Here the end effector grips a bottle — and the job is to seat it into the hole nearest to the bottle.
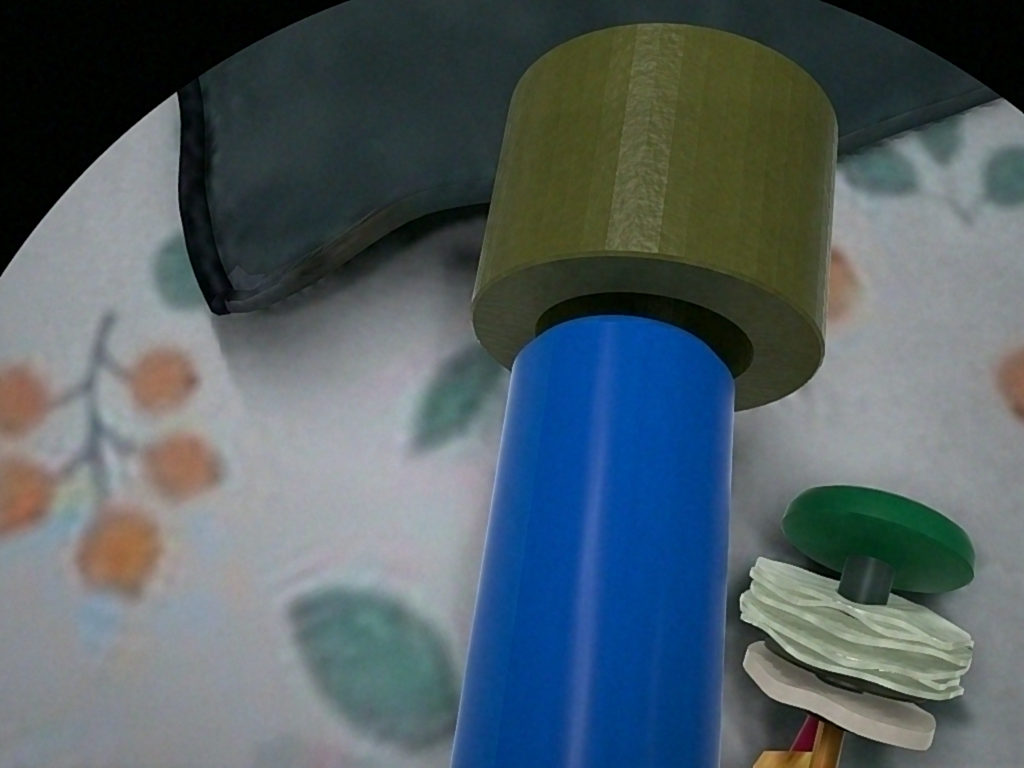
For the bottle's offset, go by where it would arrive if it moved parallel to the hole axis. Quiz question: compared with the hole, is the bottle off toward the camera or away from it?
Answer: Toward it
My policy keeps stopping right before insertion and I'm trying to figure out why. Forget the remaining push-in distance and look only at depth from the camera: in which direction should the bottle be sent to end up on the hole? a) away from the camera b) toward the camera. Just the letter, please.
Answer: a
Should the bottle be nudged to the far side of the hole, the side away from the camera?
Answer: Yes
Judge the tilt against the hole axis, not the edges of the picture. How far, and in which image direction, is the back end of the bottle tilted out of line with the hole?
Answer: 2° to the right
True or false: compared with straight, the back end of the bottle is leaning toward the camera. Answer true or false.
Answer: true
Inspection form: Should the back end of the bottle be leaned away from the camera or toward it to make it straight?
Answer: The back end should be leaned 7° away from the camera.
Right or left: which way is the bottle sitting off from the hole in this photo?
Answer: left
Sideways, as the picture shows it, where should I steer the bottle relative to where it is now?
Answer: Further right
